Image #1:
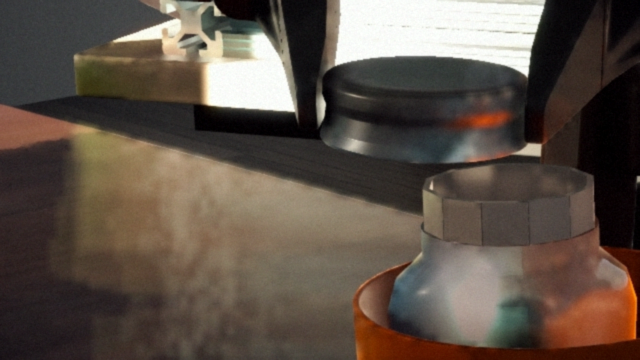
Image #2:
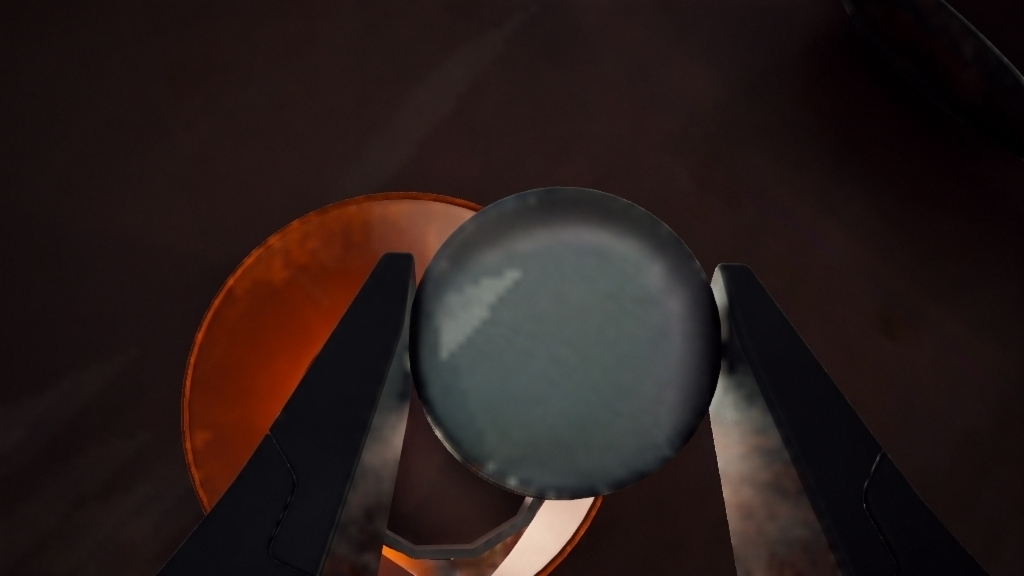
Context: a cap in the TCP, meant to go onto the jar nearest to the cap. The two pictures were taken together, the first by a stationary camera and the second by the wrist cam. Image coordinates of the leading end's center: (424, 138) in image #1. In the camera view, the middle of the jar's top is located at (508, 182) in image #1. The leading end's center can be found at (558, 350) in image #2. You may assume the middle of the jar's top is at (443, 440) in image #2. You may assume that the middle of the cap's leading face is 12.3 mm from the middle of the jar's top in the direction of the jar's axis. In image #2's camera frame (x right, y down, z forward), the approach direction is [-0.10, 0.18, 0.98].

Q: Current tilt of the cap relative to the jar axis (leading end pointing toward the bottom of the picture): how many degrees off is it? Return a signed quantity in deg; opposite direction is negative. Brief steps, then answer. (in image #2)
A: Leading end at (558, 350)
10 mm back along its center line: (564, 339)
If it were straight, that would be at (569, 341)
The difference has a component of 1.5 px toward the top of the picture
At about 7.44 px/mm, that's 1.5 / 7.44 = 0.2 mm
Its back end leans asin(0.2 / 10) = 1° that way, so its leading end points toward the bottom of the picture
Answer: 1
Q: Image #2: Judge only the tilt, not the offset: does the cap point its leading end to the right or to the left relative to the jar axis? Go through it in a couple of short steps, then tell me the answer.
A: Leading end at (558, 350)
10 mm back along its center line: (564, 339)
If it were straight, that would be at (569, 341)
The difference has a component of 4.9 px to the left
At about 7.4 px/mm, that's 4.9 / 7.4 = 0.7 mm
Its back end leans asin(0.7 / 10) = 4° that way, so its leading end points to the right
Answer: right
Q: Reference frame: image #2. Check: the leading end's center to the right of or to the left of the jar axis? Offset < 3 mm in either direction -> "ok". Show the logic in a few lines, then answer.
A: Leading end at (558, 350), jar at (443, 440)
Gap along the axis ≈ 12.3 mm
Pushed straight on, it lands at (546, 359)
Its miss has a component of 102.5 px to the right
Scale that way ≈ 6.46 px/mm
Offset = 102.5 / 6.46 = 15.9 mm
Answer: right
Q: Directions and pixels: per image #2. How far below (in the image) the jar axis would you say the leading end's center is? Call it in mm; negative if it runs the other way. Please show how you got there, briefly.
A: Leading end at (558, 350), jar at (443, 440)
Gap along the axis ≈ 12.3 mm
Pushed straight on, it lands at (546, 359)
Its miss has a component of 81.0 px toward the top of the picture
Scale that way ≈ 6.51 px/mm
Offset = 81.0 / 6.51 = 12.4 mm
Answer: -12.4
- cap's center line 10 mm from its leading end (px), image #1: (425, 89)
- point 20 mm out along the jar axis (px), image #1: (505, 87)
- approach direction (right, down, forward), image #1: [0.05, 0.97, 0.23]
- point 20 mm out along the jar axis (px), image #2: (449, 435)
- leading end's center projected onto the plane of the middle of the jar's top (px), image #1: (426, 197)
